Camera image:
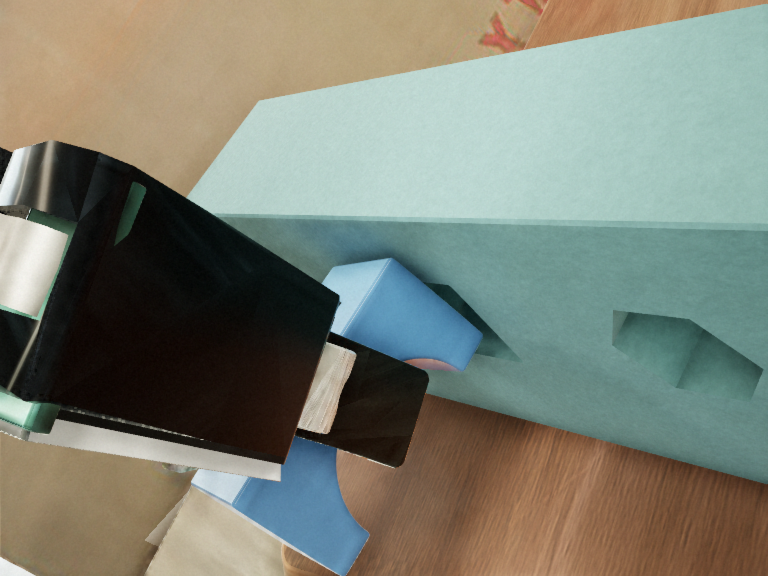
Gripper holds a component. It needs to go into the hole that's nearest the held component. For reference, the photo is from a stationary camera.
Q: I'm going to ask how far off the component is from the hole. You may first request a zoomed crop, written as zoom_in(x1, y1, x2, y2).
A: zoom_in(150, 120, 590, 560)
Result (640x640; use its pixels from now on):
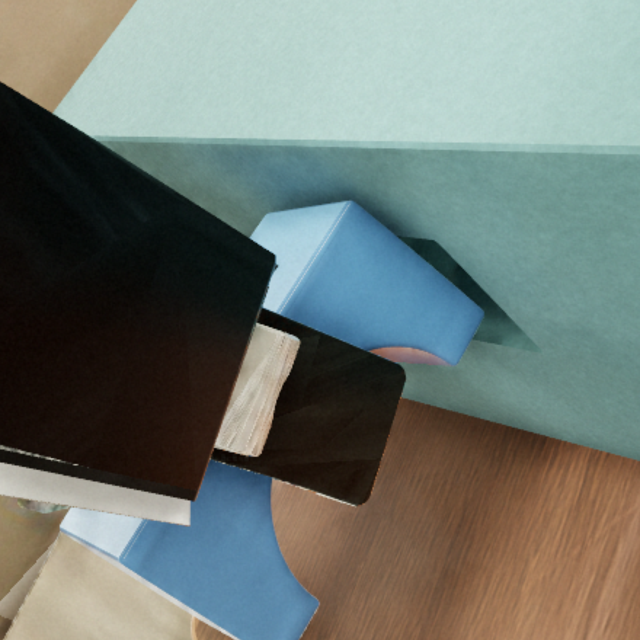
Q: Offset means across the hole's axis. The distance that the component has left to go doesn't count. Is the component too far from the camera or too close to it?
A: Too close to the camera, by 2.8 mm.
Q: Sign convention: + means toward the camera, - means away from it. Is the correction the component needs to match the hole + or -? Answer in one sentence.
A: The correction is -.
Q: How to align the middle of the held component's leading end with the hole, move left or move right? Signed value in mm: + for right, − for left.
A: 9.8
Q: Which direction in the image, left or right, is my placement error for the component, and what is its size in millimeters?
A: Left, 9.8 mm
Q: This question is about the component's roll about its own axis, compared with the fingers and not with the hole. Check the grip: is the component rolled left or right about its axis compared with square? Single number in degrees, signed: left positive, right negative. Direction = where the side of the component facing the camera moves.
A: 11
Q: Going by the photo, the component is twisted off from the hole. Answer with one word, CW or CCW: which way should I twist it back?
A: CW
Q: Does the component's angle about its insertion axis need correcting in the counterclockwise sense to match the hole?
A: No.
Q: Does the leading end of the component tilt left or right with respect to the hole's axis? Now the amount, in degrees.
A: 0 degrees
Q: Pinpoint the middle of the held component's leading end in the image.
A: [373, 259]
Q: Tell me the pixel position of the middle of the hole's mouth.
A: [427, 289]
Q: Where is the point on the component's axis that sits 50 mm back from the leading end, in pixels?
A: [206, 534]
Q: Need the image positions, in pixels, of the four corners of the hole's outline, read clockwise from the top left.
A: [313, 226], [436, 240], [544, 353], [419, 329]
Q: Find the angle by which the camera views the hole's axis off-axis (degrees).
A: 71 degrees
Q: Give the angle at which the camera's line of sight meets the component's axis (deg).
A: 71 degrees
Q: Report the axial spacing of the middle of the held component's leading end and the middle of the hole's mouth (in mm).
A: 1.4 mm
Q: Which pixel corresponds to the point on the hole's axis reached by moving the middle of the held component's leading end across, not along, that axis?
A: [422, 295]
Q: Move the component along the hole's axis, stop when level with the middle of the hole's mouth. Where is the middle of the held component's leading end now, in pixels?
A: [377, 252]
